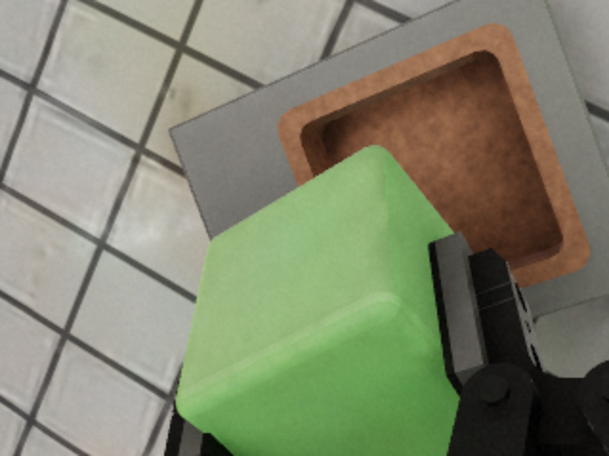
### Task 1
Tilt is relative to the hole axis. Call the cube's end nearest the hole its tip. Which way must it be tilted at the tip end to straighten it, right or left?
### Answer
right
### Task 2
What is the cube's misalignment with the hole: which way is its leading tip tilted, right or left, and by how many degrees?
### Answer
Left, 14 degrees
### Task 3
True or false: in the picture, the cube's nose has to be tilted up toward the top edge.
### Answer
False
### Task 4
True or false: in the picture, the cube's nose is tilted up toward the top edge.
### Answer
True
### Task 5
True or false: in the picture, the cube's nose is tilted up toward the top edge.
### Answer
True
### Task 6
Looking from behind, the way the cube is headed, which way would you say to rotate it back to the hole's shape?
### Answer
Clockwise.
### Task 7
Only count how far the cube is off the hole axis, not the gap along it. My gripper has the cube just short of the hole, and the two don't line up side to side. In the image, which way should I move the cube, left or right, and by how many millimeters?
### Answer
Right, 13.7 mm
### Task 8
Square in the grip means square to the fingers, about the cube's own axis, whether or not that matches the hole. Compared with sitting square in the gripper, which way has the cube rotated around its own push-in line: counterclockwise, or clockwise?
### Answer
It has rotated counterclockwise, by 9 degrees.
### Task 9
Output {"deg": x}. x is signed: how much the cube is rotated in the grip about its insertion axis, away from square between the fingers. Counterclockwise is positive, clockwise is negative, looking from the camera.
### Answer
{"deg": 9}
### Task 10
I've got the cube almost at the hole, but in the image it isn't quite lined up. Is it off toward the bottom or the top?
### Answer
bottom
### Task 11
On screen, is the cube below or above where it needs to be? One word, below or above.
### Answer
below
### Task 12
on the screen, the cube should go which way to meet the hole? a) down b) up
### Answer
b
